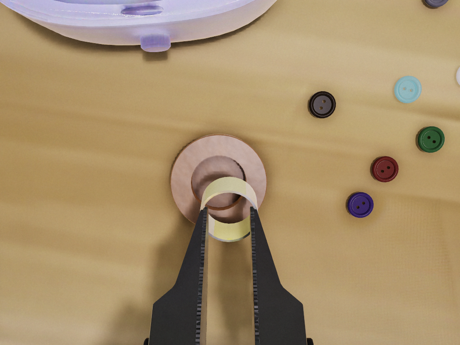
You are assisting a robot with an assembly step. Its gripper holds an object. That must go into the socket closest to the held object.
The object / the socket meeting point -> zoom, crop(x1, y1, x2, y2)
crop(180, 130, 320, 270)
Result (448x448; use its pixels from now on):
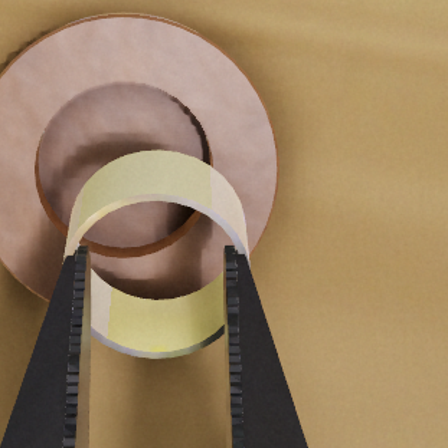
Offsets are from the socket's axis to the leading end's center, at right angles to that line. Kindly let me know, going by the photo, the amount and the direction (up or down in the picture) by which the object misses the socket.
Down, 4.3 mm
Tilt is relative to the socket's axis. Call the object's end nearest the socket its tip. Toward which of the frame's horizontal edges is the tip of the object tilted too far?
Toward the top edge
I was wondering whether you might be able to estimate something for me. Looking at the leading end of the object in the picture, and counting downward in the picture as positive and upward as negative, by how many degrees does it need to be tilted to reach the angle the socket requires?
+17°
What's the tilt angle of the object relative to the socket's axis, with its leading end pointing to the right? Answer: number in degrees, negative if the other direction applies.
2
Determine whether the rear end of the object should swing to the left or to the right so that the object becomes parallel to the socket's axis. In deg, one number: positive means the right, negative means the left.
2
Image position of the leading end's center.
(157, 230)
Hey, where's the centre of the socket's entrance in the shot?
(124, 170)
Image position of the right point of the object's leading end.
(245, 231)
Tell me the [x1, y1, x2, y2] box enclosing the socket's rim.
[34, 81, 213, 257]
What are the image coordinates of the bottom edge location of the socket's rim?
(124, 258)
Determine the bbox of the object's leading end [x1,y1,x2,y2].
[70, 150, 245, 305]
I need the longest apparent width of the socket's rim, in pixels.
179 px
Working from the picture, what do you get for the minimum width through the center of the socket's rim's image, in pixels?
175 px
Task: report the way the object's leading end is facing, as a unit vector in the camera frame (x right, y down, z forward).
[0.01, -0.39, 0.92]
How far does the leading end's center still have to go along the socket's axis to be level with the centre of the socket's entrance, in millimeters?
Unclear from nearly end-on: about 11 to 28 mm. A look from the side would help.
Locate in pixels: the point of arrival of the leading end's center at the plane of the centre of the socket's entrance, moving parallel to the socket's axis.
(154, 204)
